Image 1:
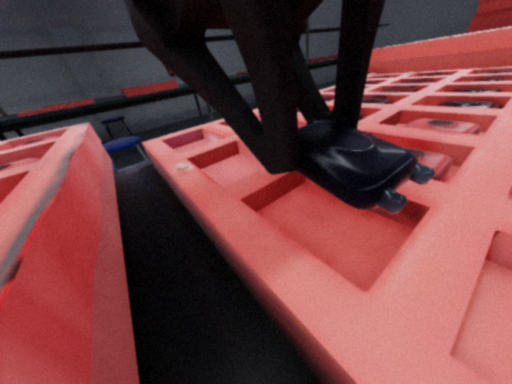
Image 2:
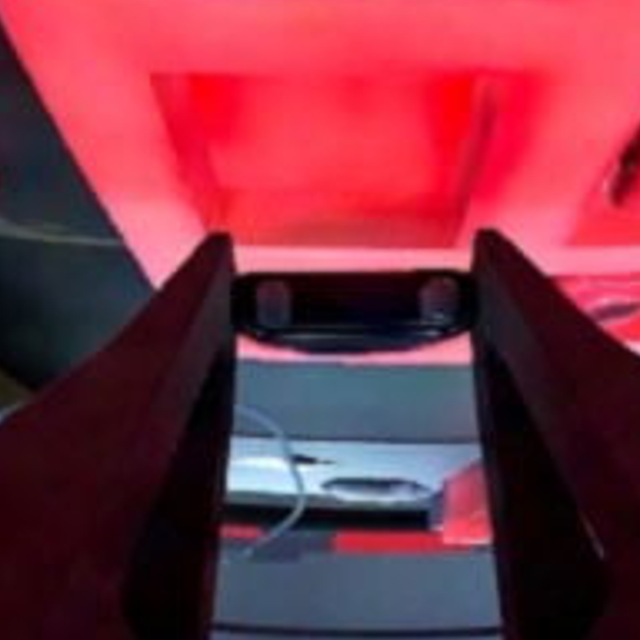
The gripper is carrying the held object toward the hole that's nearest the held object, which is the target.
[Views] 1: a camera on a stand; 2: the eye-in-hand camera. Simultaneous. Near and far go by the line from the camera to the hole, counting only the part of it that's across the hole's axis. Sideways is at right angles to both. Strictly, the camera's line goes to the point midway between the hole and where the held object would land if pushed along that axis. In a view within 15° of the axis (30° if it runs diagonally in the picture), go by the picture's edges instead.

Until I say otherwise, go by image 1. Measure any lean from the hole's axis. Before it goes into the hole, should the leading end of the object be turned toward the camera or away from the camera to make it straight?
toward
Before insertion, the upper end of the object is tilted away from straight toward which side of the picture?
Right
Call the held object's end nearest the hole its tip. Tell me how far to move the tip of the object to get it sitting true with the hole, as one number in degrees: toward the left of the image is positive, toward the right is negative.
-12.1°
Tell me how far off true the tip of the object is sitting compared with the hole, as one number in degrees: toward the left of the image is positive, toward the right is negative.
12.1°
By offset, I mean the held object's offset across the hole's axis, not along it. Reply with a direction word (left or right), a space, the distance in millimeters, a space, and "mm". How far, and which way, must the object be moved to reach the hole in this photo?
left 4.0 mm
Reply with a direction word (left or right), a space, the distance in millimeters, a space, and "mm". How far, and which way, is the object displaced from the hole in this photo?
right 4.0 mm
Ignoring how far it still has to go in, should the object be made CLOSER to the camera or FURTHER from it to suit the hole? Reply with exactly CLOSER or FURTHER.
CLOSER
